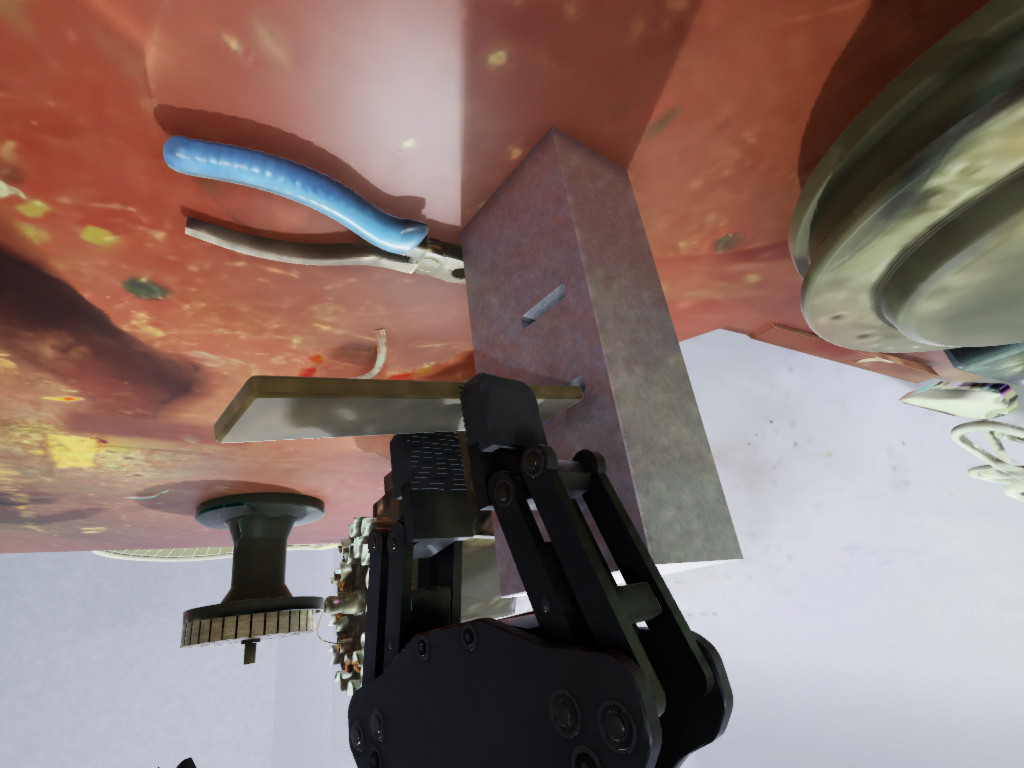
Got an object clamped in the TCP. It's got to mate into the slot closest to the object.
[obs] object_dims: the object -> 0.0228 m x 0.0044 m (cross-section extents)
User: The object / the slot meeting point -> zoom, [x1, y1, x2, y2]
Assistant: [260, 240, 630, 610]
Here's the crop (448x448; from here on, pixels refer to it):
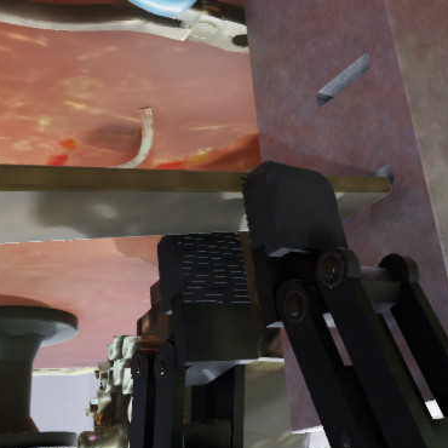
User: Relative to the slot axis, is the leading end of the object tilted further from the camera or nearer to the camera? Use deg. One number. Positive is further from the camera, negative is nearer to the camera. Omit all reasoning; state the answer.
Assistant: 10
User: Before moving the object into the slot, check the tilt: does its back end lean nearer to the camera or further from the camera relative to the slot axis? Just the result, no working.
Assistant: Nearer
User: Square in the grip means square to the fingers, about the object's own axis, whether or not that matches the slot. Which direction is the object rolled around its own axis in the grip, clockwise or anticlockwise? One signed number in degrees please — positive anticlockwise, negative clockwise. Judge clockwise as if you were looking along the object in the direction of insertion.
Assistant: 1
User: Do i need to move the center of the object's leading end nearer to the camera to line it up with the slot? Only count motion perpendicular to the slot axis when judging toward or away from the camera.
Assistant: No
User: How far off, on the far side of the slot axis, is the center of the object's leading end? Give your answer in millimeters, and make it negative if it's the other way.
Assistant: -3.8
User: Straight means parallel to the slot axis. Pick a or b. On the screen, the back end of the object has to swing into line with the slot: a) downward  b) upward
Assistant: b
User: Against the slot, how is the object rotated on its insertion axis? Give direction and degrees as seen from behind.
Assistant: Anticlockwise 3°
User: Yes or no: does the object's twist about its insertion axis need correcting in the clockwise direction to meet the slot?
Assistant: Yes
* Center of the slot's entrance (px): x=362, y=189
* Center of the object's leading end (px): x=360, y=202
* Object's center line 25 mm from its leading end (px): x=291, y=203
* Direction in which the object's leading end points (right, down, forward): [0.70, 0.02, 0.71]
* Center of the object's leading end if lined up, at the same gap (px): x=353, y=188
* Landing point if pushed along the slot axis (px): x=369, y=203
